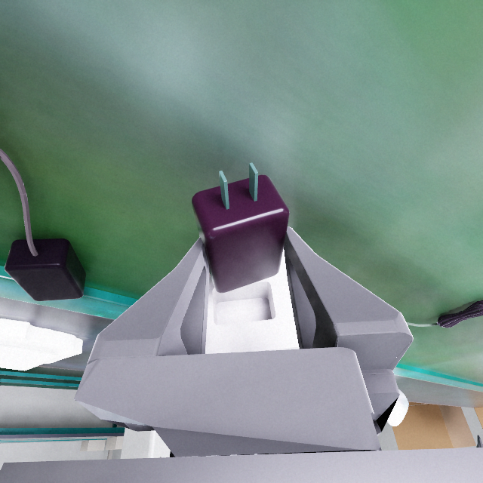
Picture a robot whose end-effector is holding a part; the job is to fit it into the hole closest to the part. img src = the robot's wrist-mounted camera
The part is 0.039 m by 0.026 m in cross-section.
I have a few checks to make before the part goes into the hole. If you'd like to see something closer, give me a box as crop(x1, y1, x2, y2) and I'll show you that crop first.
crop(100, 100, 380, 380)
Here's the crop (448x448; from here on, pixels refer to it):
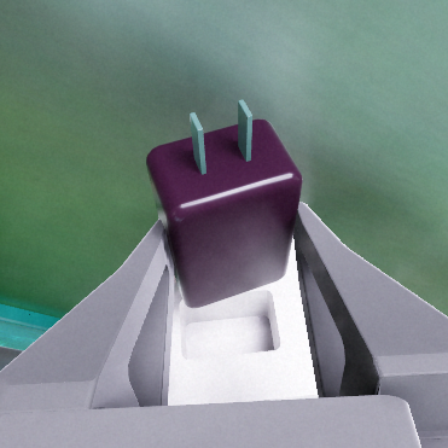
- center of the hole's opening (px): [228, 323]
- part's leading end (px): [226, 267]
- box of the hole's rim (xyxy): [178, 289, 282, 360]
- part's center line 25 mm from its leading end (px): [225, 230]
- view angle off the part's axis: 29°
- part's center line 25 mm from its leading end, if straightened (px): [224, 230]
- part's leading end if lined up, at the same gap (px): [226, 293]
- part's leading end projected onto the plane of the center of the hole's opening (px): [228, 299]
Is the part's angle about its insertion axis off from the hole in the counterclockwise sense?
Yes.
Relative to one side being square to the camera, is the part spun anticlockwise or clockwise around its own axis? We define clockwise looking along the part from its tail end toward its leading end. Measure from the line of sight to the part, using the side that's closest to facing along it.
anticlockwise
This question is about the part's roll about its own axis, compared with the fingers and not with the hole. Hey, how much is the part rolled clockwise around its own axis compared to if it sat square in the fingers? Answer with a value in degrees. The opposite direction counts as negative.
-18
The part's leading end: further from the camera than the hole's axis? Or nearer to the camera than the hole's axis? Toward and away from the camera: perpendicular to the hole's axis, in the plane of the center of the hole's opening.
further
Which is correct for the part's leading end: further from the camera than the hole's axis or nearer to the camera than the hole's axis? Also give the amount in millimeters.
10.5 mm further
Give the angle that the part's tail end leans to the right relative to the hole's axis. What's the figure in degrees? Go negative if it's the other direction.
1
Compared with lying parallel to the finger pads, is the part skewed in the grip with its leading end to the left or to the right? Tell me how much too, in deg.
3° left
